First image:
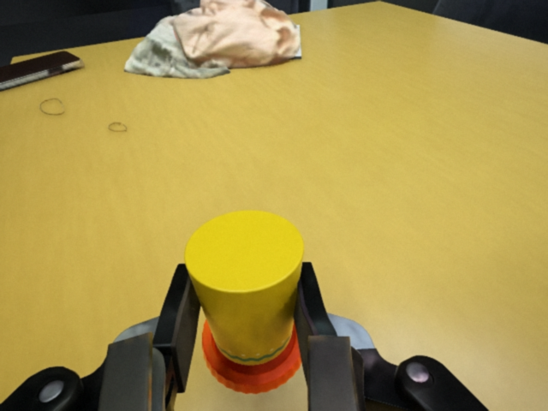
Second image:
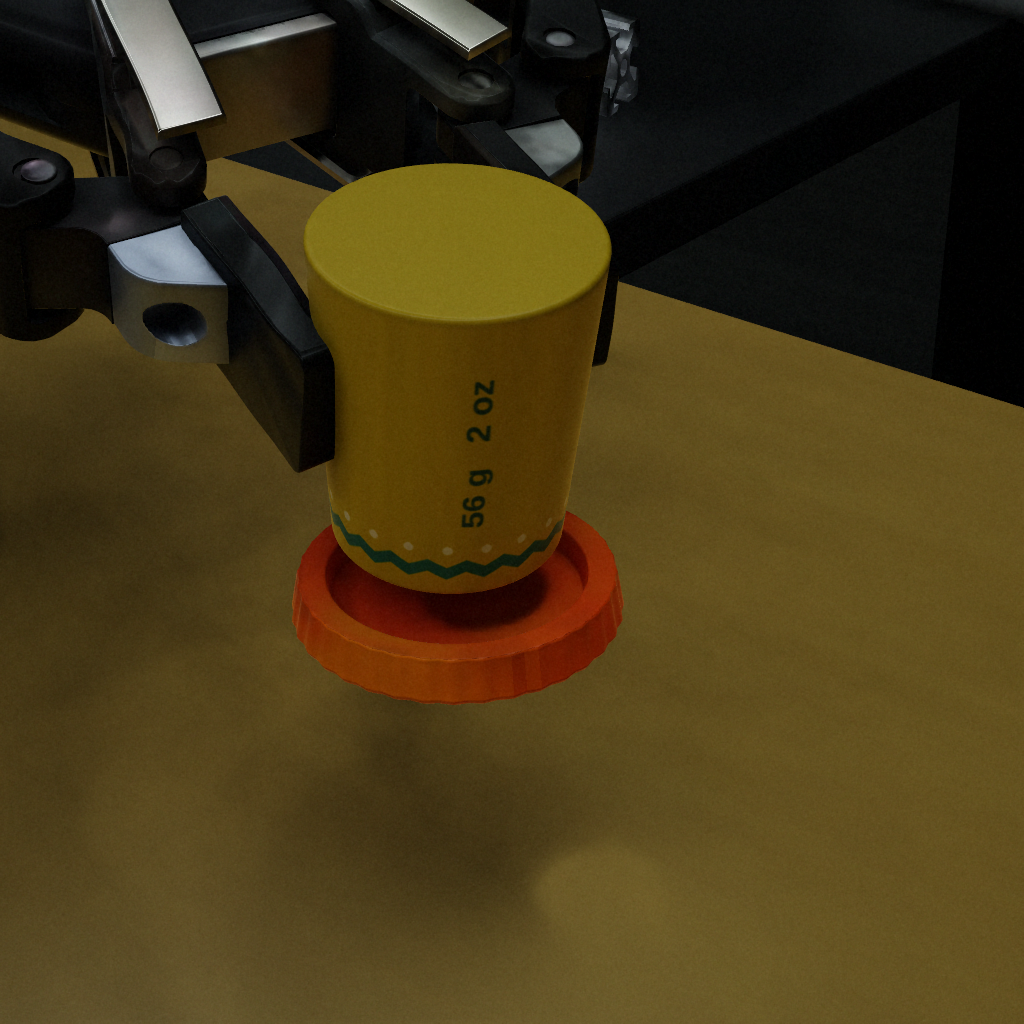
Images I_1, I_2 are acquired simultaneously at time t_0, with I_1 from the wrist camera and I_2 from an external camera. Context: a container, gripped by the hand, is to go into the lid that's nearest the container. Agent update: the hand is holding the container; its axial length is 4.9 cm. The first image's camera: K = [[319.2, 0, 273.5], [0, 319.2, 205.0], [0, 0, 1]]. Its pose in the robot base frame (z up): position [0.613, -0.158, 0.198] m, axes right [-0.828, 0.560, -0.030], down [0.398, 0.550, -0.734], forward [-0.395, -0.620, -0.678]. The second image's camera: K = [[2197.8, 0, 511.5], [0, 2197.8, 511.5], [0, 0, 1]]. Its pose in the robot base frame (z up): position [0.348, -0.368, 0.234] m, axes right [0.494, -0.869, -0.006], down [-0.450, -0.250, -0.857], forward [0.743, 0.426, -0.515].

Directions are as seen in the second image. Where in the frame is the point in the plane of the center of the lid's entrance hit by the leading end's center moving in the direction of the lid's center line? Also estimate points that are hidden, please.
x=448, y=560
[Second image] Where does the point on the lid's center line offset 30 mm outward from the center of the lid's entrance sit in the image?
x=453, y=391
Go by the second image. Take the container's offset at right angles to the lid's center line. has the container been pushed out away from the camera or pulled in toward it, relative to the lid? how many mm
pushed out away from the camera, 2.2 mm
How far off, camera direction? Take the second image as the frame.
2.2 mm too far from the camera.
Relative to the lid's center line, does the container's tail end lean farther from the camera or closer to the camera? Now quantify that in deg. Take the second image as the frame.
7° closer
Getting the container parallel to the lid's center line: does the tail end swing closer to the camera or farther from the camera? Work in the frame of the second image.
farther
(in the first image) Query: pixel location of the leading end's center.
x=253, y=327
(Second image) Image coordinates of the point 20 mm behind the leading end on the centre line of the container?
x=451, y=411
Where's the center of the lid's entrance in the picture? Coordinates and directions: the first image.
x=254, y=329
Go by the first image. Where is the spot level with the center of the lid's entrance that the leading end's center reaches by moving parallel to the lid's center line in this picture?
x=254, y=334
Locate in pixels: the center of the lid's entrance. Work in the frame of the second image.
x=457, y=568
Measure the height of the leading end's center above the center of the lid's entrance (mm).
6.9
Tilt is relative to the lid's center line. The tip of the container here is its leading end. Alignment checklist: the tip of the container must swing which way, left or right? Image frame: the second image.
right
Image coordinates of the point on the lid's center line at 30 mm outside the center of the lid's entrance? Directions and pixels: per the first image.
x=248, y=293
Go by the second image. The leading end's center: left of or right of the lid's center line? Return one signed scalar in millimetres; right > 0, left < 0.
-1.3
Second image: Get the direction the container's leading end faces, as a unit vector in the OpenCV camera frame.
[-0.05, 0.79, 0.61]
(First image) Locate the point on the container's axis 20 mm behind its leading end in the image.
x=250, y=297
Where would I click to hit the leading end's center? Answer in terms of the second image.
x=447, y=521
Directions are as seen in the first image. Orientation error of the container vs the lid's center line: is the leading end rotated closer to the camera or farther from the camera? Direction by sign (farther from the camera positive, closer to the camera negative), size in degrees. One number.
-7
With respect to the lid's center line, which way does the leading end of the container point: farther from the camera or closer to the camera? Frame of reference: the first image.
closer
